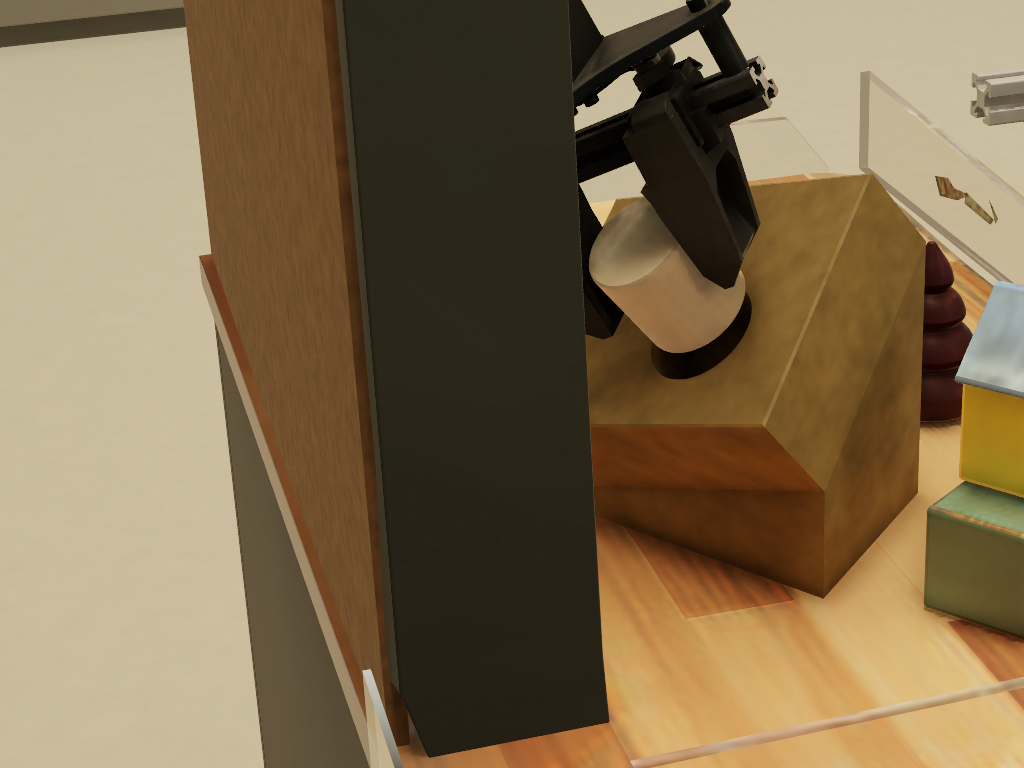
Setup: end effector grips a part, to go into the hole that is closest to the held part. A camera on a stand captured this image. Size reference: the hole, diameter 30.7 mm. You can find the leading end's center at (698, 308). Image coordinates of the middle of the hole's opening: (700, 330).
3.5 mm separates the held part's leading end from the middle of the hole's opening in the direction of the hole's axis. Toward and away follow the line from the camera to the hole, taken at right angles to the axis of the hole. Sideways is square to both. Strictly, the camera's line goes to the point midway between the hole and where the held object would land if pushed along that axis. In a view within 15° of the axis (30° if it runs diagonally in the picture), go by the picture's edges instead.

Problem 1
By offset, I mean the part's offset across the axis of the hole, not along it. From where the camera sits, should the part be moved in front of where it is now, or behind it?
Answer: in front

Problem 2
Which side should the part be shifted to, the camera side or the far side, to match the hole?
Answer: The camera side, 3 mm.

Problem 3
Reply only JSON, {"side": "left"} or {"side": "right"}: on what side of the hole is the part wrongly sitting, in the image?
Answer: {"side": "right"}

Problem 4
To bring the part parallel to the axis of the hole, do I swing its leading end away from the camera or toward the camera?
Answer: toward

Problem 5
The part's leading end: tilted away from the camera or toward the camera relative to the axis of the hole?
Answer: away
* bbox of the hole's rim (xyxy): [650, 283, 751, 379]
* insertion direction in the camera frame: [0.59, 0.57, 0.57]
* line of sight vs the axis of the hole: 53°
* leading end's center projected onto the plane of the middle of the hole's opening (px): (706, 316)
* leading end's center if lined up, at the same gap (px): (693, 322)
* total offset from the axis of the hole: 5 mm
